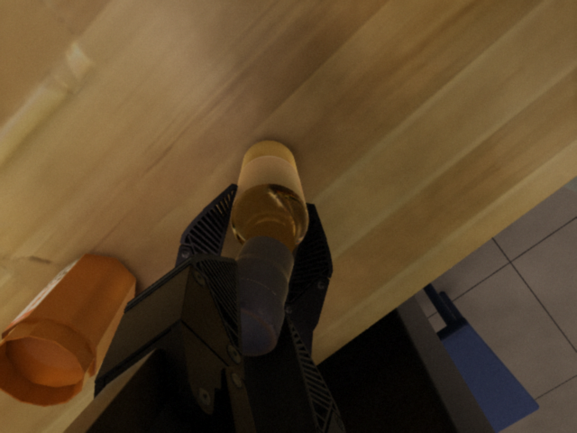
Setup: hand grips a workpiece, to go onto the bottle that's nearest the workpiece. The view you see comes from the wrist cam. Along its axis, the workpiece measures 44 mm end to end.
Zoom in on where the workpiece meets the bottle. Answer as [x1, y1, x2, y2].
[220, 180, 360, 320]
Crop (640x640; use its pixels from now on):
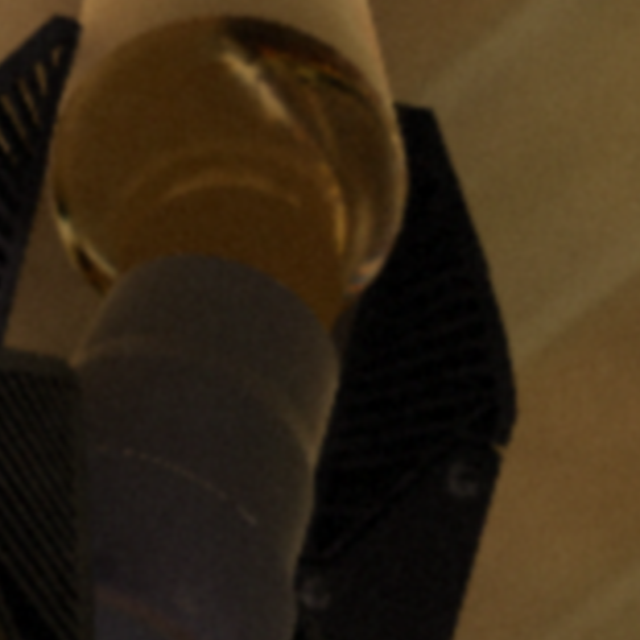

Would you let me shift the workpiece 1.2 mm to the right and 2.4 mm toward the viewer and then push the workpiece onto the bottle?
No. Tilt the workpiece's back end 16.2° to the right and 15.1° toward the viewer, pivoting on its leading end. Then make that move, and guide it straight on.
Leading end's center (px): (218,350)
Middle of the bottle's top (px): (229,288)
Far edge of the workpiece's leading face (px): (227,440)
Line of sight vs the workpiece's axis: 45.9°
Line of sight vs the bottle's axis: 26.4°
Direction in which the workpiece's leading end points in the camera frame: [0.24, -0.59, 0.77]
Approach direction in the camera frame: [-0.04, -0.38, 0.92]
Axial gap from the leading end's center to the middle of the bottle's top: 9.9 mm
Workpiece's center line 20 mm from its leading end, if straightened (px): (217,450)
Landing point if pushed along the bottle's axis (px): (218,307)
